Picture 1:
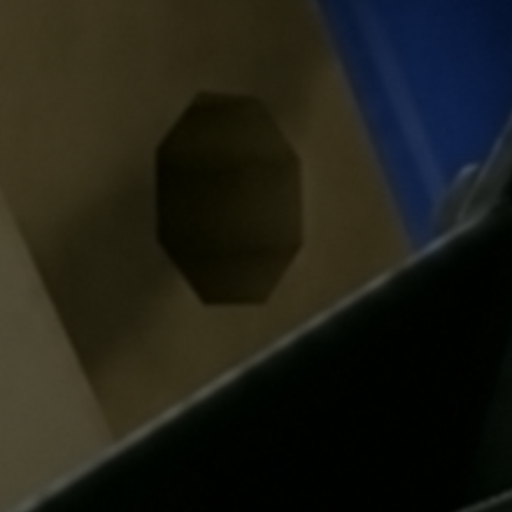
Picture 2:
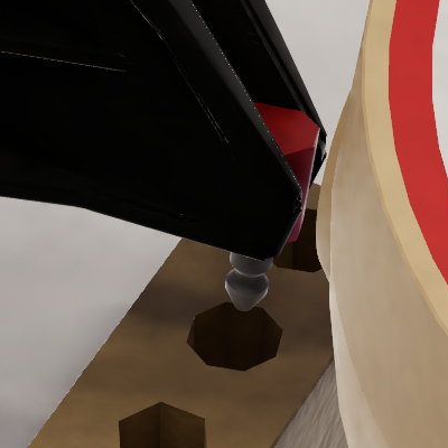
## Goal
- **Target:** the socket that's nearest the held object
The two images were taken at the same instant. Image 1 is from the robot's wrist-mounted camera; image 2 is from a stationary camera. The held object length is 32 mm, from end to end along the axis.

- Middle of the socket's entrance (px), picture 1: (232, 198)
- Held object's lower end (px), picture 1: (441, 227)
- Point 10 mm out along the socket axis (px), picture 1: (359, 186)
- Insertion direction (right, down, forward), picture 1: [-0.88, 0.10, 0.47]
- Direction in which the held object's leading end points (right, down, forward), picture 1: [-0.83, 0.27, 0.48]
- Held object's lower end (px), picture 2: (242, 307)
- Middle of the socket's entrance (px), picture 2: (234, 336)
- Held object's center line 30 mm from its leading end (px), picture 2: (272, 135)
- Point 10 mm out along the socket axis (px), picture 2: (236, 287)
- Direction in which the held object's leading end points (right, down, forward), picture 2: [-0.16, 0.78, 0.60]
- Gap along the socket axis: 11.9 mm
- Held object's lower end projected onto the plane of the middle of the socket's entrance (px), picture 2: (241, 365)
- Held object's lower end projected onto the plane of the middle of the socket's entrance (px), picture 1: (291, 240)

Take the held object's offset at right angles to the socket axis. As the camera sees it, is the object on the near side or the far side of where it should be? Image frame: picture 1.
the far side

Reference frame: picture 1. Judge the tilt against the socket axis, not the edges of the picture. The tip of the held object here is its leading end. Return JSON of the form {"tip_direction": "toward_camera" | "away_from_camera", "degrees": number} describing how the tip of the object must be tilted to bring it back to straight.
{"tip_direction": "toward_camera", "degrees": 1.9}

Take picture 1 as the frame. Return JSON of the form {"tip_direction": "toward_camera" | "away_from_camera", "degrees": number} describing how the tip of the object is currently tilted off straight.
{"tip_direction": "away_from_camera", "degrees": 1.9}

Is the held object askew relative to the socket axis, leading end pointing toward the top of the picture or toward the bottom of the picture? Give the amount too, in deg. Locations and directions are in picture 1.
Down, 10.1 deg

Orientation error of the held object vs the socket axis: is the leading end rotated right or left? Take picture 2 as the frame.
Left

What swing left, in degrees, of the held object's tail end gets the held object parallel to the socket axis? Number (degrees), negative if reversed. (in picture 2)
6.6

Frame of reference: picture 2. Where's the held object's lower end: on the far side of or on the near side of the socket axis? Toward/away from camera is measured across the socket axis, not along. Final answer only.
Near side

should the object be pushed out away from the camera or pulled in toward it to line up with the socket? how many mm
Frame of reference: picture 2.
pushed out away from the camera, 5.8 mm
